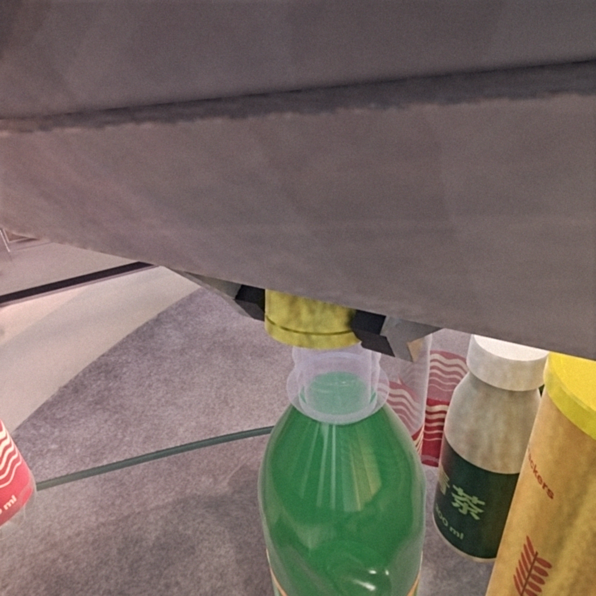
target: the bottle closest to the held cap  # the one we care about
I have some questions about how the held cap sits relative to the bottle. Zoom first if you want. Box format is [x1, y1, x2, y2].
[190, 210, 380, 400]
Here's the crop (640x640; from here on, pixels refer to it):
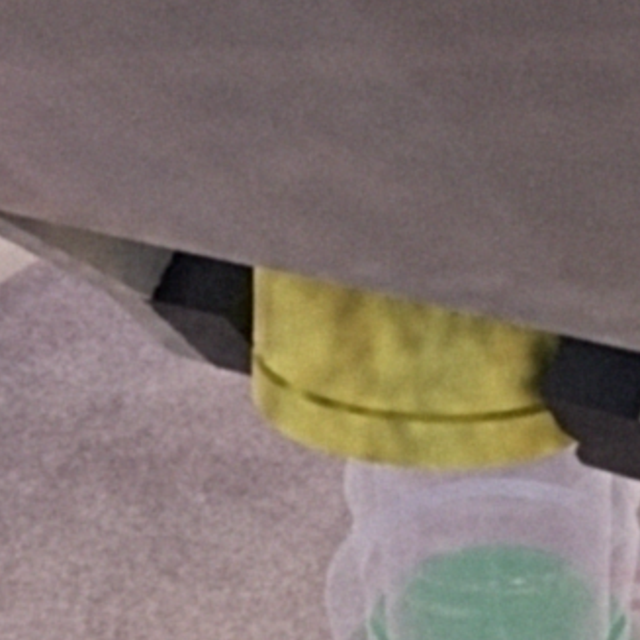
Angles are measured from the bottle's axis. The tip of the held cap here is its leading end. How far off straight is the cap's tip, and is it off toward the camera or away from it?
8.7°, toward the camera
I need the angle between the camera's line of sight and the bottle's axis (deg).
56.7°
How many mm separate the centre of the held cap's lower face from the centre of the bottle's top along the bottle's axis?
4.7 mm
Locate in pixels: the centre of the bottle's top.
[490, 430]
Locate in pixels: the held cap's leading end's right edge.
[603, 396]
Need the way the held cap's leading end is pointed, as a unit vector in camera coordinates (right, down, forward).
[-0.02, 0.95, 0.32]
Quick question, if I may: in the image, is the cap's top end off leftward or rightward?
It is off 4.9° rightward.
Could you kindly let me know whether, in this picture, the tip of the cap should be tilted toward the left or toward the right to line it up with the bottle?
The tip should be tilted toward the right.
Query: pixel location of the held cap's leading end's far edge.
[426, 330]
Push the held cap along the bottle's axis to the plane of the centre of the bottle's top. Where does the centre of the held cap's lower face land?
[430, 434]
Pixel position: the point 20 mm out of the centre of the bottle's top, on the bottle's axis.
[483, 228]
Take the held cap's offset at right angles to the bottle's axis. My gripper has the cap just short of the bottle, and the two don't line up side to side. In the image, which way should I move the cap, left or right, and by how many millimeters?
Right, 5.4 mm
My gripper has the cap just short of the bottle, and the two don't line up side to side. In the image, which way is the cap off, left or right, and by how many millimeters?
Left, 5.4 mm
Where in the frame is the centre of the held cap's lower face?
[428, 390]
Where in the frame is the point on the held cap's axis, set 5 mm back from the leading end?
[430, 337]
